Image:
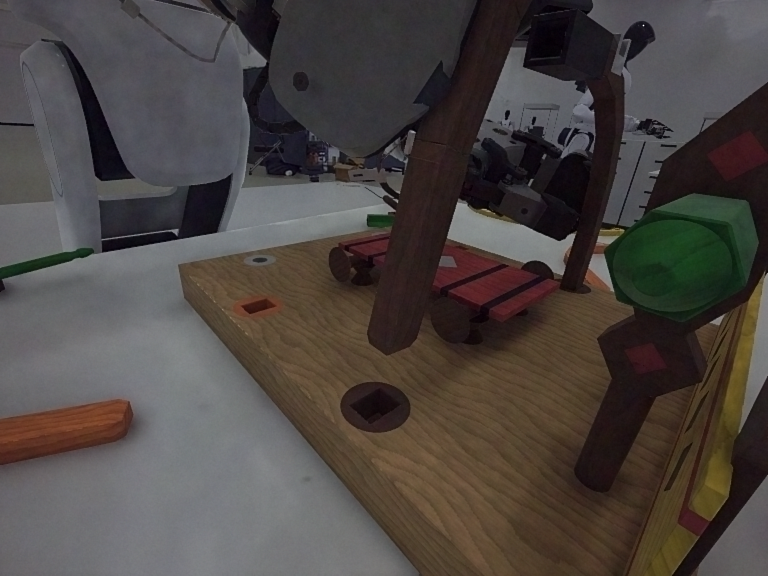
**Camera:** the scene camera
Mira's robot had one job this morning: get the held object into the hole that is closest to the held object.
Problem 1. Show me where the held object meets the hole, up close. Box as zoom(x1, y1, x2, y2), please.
zoom(220, 110, 600, 490)
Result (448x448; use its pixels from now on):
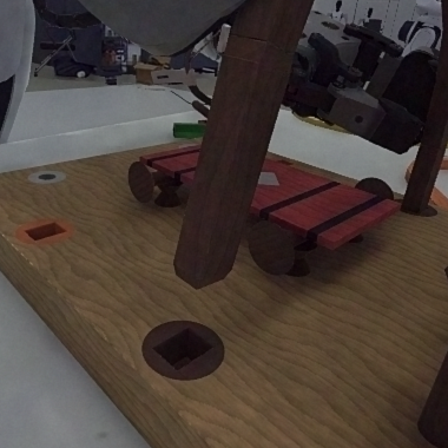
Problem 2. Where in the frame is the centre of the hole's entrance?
(183, 347)
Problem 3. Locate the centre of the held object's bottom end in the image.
(199, 277)
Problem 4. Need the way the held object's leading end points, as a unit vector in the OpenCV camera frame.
[-0.22, 0.91, 0.35]
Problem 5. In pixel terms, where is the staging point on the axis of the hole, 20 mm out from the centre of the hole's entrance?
(186, 299)
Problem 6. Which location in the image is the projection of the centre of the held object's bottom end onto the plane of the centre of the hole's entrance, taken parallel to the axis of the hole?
(193, 357)
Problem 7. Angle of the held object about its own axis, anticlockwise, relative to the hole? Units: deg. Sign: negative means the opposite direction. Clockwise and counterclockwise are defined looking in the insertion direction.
4
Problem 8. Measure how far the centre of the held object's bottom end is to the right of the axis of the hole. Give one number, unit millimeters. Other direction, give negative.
3.5
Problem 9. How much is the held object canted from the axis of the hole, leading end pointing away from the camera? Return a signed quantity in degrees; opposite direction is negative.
-4
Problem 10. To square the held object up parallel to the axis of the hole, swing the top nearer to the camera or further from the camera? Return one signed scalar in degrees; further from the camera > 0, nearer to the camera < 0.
-4
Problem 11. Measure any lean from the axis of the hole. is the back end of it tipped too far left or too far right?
right
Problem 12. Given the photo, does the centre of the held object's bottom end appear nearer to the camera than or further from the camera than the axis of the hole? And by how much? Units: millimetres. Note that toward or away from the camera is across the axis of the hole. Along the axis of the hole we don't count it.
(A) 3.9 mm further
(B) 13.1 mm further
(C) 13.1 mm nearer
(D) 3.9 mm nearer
D
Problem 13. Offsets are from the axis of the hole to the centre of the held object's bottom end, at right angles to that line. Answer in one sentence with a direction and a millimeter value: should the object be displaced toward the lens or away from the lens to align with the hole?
It should be displaced 3.9 mm away from the lens.
